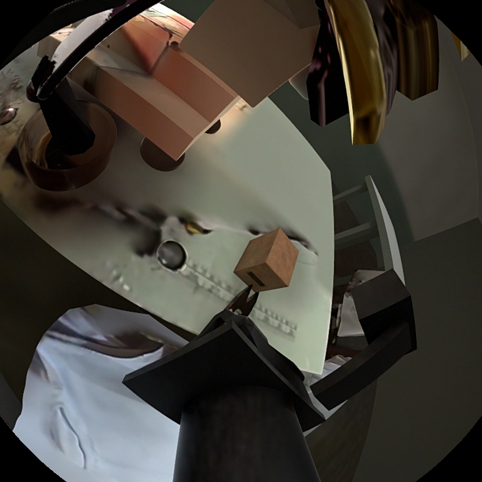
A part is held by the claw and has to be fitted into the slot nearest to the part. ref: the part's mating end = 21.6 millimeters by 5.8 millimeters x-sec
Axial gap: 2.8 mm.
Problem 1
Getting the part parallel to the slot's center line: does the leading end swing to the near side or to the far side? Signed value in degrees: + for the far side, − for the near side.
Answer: -3

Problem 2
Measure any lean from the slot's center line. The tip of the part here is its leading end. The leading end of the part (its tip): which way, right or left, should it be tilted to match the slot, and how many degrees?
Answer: Left, 11°

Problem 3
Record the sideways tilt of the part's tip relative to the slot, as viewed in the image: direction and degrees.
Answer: Right, 11°

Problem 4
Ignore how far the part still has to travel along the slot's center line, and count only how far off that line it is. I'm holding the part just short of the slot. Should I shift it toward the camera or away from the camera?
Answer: I should shift it toward the camera.

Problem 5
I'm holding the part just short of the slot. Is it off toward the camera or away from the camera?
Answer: It's off away from the camera.

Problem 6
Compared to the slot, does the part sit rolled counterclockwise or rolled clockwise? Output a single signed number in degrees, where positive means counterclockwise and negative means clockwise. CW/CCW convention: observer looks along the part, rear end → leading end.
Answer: 3

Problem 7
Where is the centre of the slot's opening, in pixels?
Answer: [256, 279]

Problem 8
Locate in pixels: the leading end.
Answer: [254, 288]

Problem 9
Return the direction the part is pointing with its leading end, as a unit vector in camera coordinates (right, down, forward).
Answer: [0.54, -0.55, 0.64]

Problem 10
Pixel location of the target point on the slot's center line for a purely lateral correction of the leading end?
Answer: [255, 281]

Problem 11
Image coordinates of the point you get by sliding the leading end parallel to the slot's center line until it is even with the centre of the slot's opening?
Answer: [255, 286]

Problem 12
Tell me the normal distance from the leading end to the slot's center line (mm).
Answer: 12.9 mm
